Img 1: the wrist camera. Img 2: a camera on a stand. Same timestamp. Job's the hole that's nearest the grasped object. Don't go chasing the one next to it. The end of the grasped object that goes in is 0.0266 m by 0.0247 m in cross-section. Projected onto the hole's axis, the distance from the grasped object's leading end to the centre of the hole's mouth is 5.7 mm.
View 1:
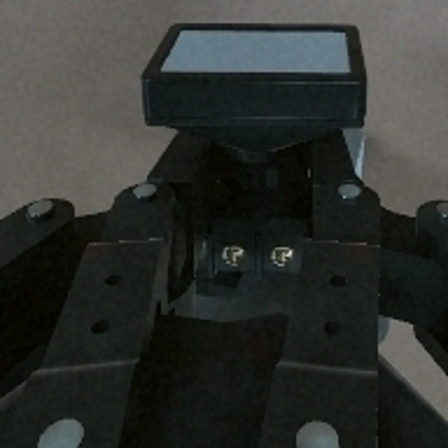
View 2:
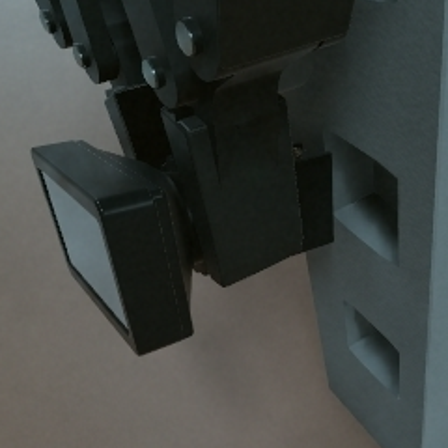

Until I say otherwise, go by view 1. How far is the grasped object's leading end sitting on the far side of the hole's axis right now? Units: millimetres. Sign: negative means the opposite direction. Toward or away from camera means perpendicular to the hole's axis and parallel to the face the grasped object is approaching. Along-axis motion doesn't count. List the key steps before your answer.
View 1: leading end at (263, 246), hole at (194, 259)
View 2: leading end at (303, 186), hole at (360, 198)
Let g be the gap along the axis, d the offset away from view 1's camera, and s the offset to the right in view 1
s ≈ 18.4 mm
In view 1 it looks 3.3 mm out along the axis: 0.86 g + 0.51 d - 0.03 s = 3.3
In view 2 it looks -9.6 mm across the axis (down is positive): 0.91 d - 0.42 s = -9.6
Solving: g = 5.7 mm, d = -2.1 mm
Final answer: -2.1

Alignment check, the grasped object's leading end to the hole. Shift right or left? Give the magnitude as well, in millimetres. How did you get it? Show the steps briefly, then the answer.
Leading end at (263, 246), hole at (194, 259)
Gap along the axis ≈ 5.7 mm
Pushed straight in, it lands at (261, 266)
Its miss has a component of 67.2 px right
Scale that way ≈ 3.66 px/mm
Offset = 67.2 / 3.66 = 18.4 mm
Final answer: 18.4 mm left

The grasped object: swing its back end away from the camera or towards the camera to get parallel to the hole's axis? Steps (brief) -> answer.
If it were straight, the grasped object would be seen about 60° from end-on
It's seen about 48° from end-on
Its back end leans 60 - 48 = 12° towards the camera, so its leading end points away from the camera
Final answer: Away

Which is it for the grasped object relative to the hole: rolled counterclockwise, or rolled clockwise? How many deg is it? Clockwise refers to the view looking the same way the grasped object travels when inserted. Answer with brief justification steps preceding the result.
Across its leading end, its midline runs from (214, 245) to (311, 247)
Matched to the hole, that would run from (216, 239) to (310, 254)
So it's rolled about 11° counterclockwise
Final answer: 11° counterclockwise

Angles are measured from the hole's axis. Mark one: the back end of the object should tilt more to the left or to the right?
right

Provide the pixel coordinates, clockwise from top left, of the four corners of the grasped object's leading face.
(220, 216), (311, 217), (311, 281), (207, 279)

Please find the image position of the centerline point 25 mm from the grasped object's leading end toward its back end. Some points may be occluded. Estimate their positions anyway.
(261, 167)

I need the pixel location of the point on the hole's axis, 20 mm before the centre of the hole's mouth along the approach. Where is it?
(200, 189)

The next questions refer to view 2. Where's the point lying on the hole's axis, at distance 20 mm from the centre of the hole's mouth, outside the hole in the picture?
(292, 233)

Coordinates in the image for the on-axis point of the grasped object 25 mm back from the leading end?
(219, 209)

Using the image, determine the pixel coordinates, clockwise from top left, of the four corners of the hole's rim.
(321, 124), (398, 174), (398, 270), (332, 216)

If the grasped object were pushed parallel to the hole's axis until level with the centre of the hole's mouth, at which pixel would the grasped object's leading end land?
(321, 177)
